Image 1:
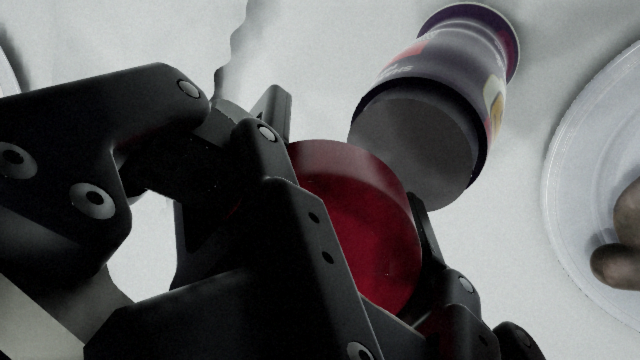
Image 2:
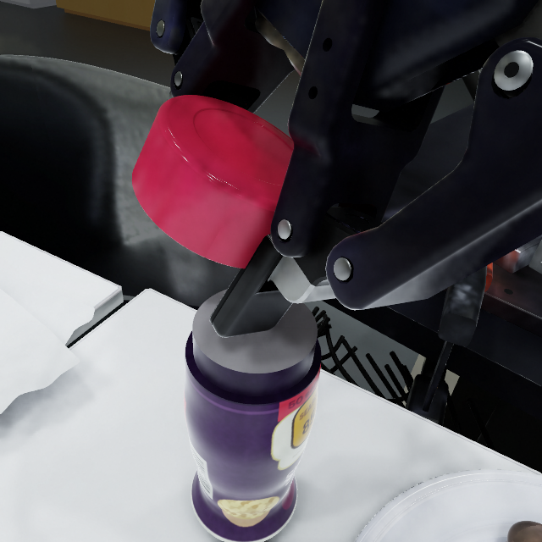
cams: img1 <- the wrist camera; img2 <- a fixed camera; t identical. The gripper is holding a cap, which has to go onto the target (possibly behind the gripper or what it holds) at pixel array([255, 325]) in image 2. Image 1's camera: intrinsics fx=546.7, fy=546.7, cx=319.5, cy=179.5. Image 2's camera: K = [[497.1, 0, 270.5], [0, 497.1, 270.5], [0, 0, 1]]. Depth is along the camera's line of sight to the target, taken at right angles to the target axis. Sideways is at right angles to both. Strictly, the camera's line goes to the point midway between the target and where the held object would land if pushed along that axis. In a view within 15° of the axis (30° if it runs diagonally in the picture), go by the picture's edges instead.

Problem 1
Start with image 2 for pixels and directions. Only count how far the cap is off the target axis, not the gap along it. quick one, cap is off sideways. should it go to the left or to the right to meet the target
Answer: to the right

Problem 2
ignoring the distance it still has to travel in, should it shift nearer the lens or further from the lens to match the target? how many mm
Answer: nearer the lens, 3.9 mm

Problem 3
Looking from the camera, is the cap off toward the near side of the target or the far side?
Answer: Far side

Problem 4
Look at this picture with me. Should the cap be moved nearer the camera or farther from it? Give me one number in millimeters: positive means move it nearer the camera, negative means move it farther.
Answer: +3.9 mm

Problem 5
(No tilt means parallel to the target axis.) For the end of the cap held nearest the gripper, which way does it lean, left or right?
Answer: right

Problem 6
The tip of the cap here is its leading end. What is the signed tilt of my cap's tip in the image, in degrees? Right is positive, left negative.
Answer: -24.1°

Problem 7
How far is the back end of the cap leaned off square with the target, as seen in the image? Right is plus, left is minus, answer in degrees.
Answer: 24.1°

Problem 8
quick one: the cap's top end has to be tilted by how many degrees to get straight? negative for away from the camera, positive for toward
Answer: -2.6°
